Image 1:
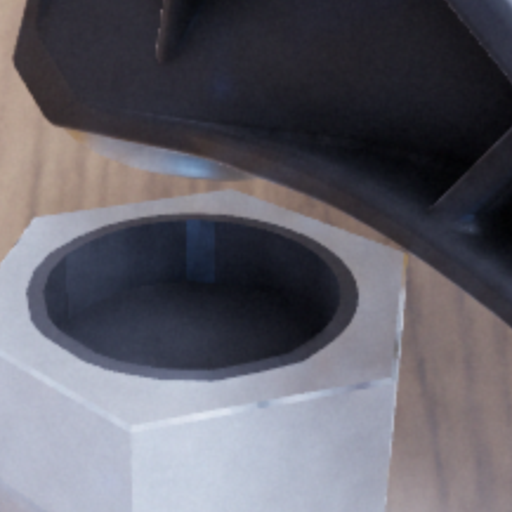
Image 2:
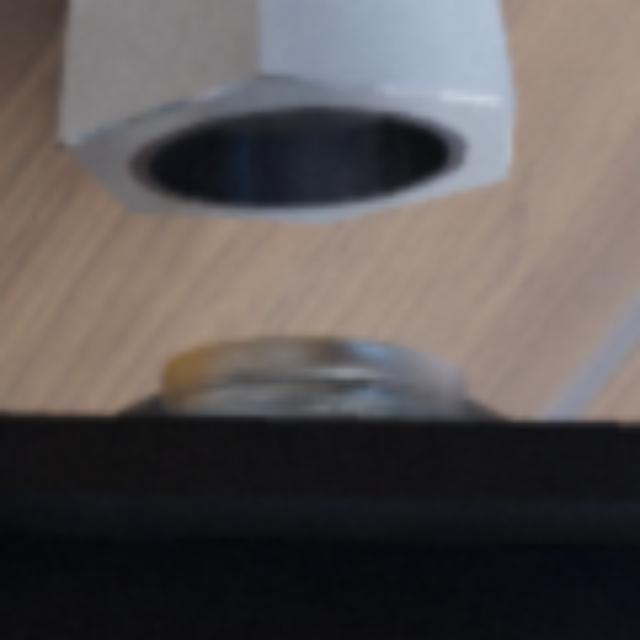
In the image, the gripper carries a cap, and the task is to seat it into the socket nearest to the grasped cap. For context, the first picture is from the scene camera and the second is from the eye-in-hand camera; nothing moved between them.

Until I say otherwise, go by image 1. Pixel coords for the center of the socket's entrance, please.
(190, 286)
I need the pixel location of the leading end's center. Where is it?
(194, 120)
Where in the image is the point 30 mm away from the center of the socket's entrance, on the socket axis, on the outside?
(189, 102)
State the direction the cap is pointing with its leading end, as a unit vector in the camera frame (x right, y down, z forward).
[-0.08, 0.90, 0.44]
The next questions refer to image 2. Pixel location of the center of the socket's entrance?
(300, 165)
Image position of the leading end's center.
(316, 374)
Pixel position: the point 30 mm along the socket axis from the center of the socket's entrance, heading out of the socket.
(311, 393)
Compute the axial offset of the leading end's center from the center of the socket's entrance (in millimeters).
28.0
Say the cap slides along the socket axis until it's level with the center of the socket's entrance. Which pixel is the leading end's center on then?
(304, 161)
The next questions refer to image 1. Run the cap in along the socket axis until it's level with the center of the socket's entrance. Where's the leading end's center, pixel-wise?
(195, 293)
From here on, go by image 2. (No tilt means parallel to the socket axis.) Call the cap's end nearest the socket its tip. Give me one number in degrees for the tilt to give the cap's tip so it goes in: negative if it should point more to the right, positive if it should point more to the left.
+4°
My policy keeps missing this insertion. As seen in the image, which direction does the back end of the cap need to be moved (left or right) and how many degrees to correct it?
Right, 4 degrees
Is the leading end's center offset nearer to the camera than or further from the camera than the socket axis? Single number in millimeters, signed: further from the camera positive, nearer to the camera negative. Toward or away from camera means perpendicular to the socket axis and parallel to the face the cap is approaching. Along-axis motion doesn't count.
-1.9
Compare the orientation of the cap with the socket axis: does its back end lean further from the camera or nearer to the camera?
Nearer
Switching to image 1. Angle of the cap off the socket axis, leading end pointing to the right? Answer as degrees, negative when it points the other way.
-6
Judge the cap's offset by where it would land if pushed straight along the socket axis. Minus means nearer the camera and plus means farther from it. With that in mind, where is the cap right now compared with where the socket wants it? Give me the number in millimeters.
-1.9 mm
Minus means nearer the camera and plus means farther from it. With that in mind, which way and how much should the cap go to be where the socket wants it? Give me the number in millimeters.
+1.9 mm
